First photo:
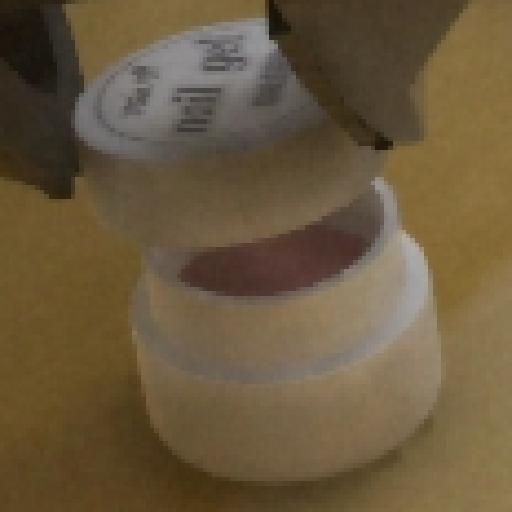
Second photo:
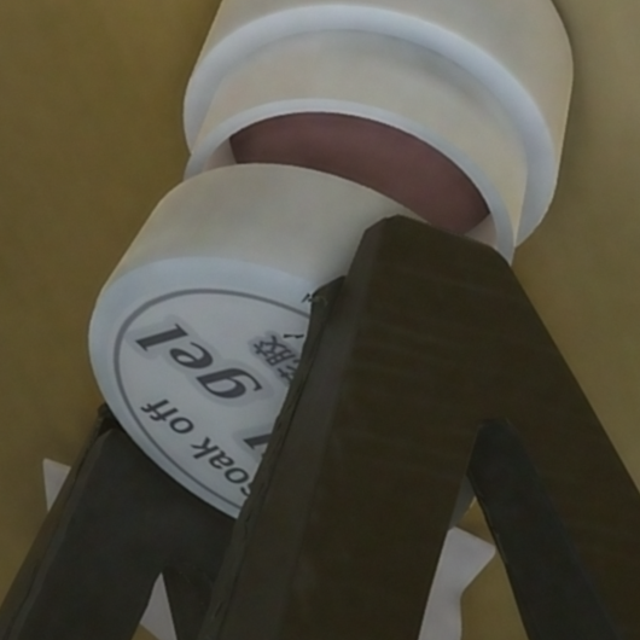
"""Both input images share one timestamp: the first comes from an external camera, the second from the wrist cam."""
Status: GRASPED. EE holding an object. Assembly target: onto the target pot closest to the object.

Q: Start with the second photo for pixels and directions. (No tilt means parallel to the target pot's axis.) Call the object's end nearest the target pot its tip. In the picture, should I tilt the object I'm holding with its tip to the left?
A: Yes
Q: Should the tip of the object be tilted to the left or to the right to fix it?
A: The tip should be tilted to the left.
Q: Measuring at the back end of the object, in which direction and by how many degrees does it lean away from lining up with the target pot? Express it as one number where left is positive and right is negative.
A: +9°
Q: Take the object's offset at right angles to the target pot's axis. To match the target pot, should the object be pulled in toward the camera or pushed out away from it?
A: Pulled in
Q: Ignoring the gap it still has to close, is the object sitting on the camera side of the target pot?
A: No
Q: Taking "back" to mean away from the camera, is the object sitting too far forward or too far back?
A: too far back
